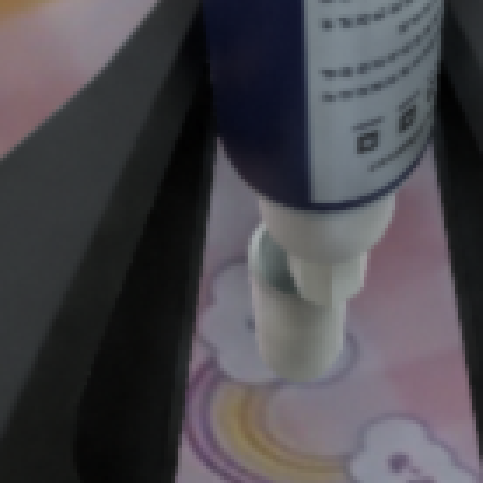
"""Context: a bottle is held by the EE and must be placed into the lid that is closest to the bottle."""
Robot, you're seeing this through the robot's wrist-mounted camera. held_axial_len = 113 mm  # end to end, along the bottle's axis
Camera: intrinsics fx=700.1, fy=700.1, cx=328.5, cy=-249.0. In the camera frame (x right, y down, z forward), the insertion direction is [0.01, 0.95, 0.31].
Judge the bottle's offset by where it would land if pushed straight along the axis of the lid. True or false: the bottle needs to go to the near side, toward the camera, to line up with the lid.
False
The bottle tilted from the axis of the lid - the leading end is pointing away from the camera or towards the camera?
away
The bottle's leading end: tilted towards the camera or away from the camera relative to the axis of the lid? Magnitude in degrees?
away, 9°
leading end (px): [328, 262]
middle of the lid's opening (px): [298, 250]
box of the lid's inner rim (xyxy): [257, 212, 340, 293]
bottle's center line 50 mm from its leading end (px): [325, 68]
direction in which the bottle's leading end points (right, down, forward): [0.01, 0.89, 0.46]
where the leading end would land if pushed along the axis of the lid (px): [328, 282]
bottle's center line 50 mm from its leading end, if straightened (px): [326, 26]
